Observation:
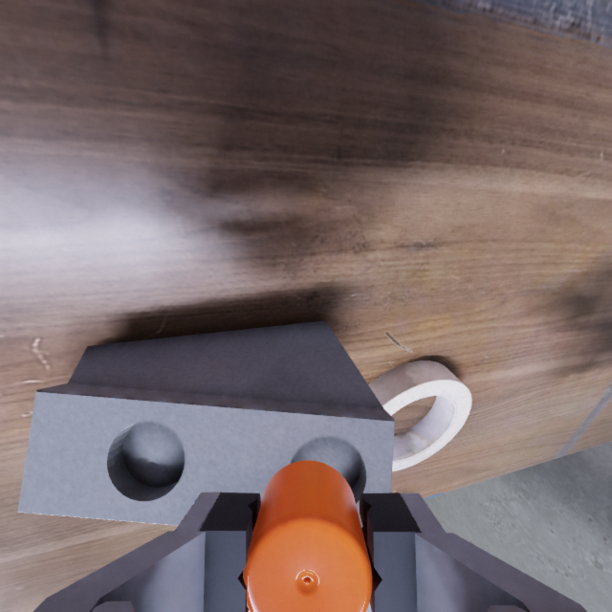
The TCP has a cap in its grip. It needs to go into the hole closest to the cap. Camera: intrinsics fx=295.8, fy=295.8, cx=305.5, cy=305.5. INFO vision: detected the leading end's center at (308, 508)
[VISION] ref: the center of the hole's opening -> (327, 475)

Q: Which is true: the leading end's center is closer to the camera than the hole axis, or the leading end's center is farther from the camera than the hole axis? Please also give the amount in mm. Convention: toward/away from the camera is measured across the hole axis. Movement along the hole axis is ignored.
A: Closer, 8 mm
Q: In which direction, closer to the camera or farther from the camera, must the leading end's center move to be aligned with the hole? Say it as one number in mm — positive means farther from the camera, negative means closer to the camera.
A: +8
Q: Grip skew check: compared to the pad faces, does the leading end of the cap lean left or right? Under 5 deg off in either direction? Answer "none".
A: none
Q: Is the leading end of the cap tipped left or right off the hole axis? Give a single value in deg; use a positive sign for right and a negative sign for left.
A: +1
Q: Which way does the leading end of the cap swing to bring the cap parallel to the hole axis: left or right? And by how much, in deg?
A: Left, 1 deg
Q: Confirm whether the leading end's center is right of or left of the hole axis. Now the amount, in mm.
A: Left, 7 mm
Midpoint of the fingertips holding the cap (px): (309, 518)
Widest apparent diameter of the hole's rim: 81 px
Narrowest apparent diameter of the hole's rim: 77 px
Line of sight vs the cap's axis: 31 deg
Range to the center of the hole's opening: 13.5 cm
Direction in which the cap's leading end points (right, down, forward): [0.01, 0.07, 1.00]
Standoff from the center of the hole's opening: 35 mm
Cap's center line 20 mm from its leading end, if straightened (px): (309, 564)
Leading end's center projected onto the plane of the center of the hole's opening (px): (307, 456)
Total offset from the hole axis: 11 mm
